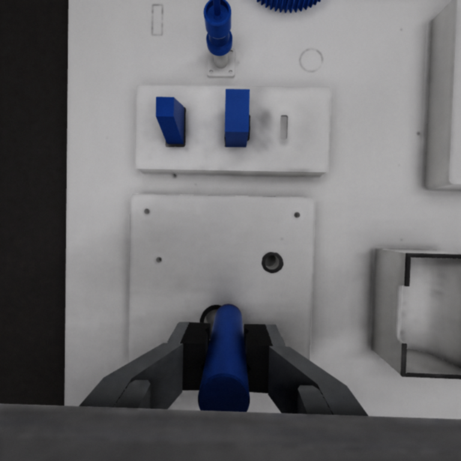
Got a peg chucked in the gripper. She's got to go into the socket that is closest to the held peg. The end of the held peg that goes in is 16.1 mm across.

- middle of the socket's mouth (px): (217, 323)
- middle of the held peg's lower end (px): (228, 317)
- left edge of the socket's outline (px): (203, 321)
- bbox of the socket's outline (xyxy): [203, 309, 232, 337]
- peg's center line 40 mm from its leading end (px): (225, 372)
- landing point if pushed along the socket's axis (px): (228, 315)
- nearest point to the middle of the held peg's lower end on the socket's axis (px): (217, 324)
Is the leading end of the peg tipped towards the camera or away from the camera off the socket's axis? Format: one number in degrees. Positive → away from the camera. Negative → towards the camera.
+1
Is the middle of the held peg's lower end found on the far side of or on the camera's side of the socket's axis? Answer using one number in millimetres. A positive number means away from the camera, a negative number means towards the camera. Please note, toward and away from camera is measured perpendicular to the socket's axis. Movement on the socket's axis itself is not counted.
-5
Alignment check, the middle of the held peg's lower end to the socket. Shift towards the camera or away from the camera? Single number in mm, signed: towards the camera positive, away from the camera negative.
-5
